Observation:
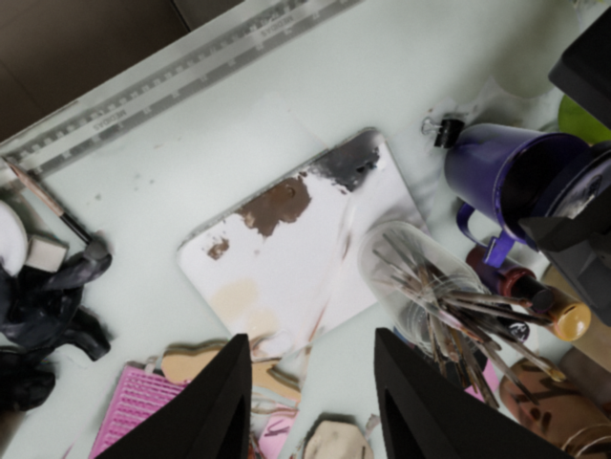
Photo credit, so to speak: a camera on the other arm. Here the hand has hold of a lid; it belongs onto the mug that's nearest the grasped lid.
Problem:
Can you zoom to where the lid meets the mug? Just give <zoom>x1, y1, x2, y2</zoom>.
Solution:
<zoom>381, 60, 611, 290</zoom>
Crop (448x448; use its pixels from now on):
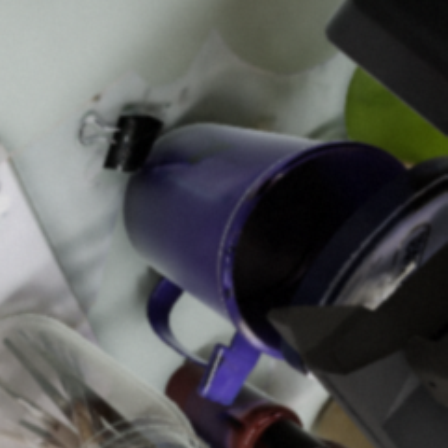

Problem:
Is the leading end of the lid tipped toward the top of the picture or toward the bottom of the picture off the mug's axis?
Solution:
up

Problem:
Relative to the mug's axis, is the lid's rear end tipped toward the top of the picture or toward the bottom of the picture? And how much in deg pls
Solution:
down, 13 degrees

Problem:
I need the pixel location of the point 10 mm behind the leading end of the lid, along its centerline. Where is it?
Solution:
(400,284)

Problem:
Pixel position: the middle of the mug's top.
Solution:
(328,256)

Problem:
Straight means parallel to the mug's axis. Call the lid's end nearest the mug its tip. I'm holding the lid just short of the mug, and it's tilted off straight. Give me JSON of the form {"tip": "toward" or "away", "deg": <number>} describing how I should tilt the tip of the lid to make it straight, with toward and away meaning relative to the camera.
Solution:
{"tip": "away", "deg": 25}

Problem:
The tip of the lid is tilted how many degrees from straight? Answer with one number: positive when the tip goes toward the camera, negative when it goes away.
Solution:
+25°

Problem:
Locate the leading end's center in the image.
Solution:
(374,269)

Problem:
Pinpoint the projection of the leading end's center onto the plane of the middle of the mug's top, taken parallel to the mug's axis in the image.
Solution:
(327,254)
